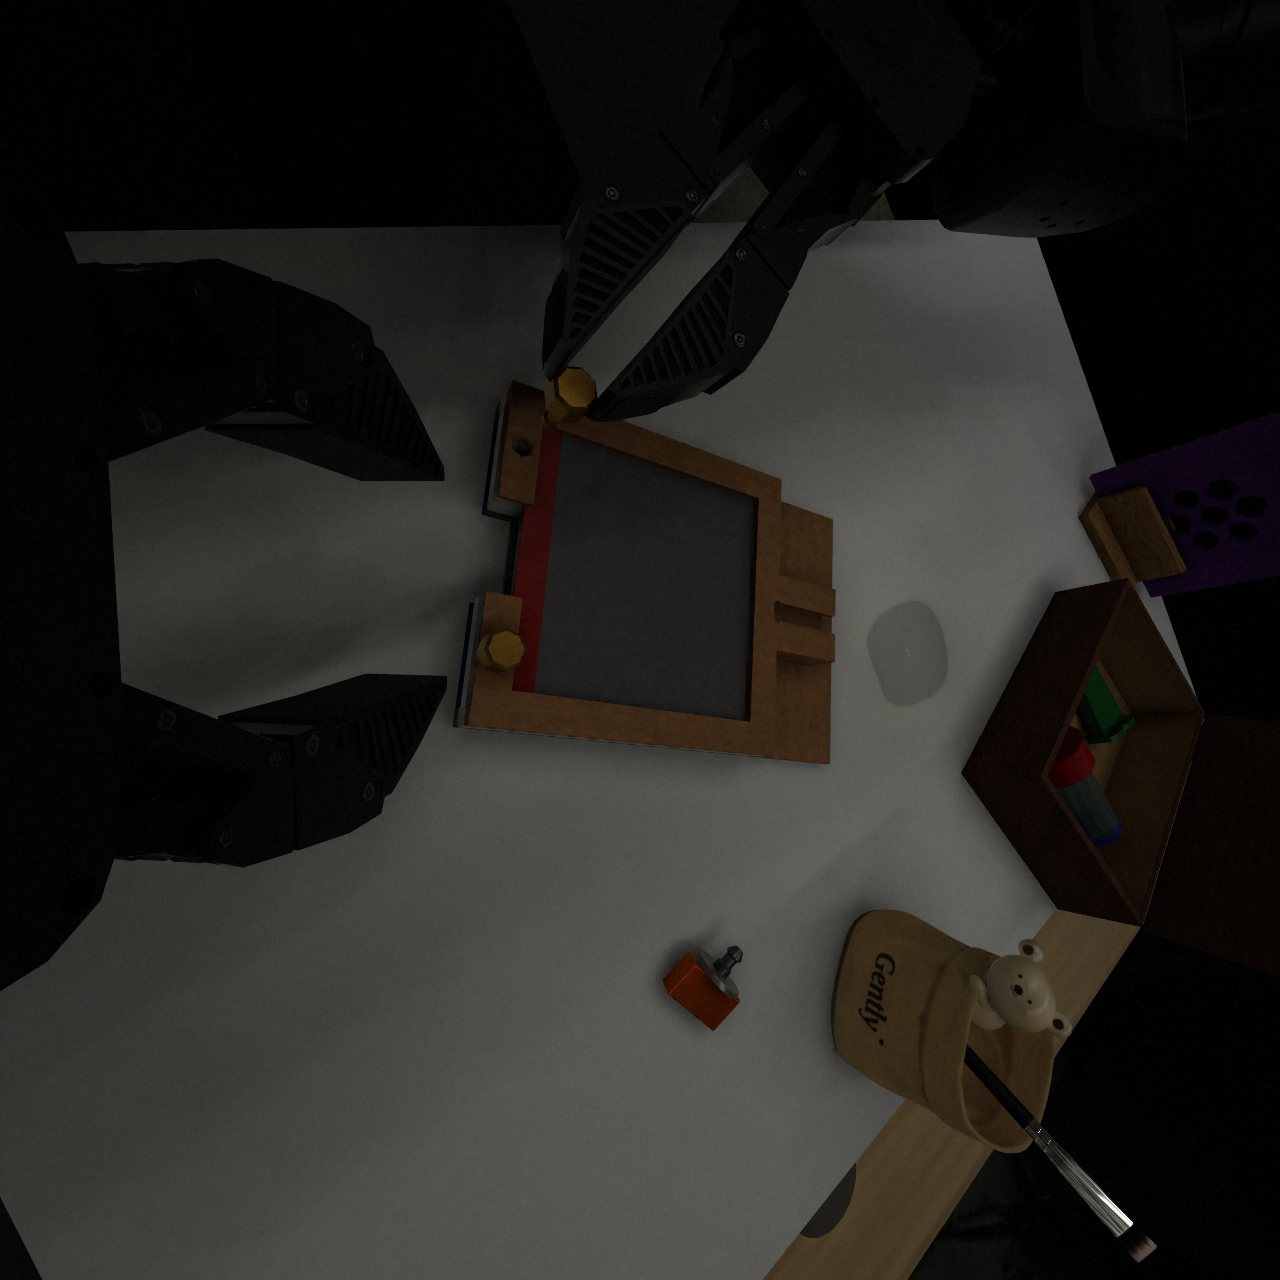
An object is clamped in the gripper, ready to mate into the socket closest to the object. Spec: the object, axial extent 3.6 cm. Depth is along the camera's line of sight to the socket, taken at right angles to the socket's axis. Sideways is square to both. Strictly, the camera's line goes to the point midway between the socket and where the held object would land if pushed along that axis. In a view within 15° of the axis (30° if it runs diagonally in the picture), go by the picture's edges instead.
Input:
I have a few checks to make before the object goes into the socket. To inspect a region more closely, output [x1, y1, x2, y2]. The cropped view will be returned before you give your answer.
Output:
[480, 380, 600, 500]
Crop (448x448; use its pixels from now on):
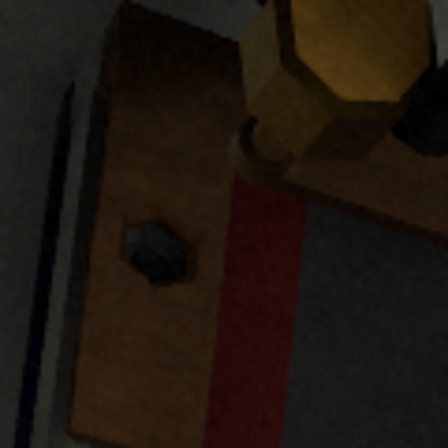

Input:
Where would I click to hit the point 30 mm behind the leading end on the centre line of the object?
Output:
(338, 57)

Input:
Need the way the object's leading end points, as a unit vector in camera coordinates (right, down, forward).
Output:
[-0.41, 0.03, 0.91]

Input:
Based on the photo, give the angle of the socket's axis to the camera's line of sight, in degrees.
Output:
31 deg

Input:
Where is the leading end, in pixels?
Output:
(247, 169)

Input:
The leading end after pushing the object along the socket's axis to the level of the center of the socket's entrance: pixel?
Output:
(175, 257)

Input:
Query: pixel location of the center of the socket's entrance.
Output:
(159, 246)

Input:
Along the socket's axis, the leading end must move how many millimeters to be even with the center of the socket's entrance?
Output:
22.3 mm

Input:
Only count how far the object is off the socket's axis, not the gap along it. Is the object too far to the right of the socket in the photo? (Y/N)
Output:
Y

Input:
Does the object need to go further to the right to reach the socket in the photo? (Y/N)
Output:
N

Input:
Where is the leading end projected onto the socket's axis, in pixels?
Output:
(230, 157)

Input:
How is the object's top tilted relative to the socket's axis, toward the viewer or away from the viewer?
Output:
toward

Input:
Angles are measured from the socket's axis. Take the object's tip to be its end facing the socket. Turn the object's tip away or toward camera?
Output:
toward
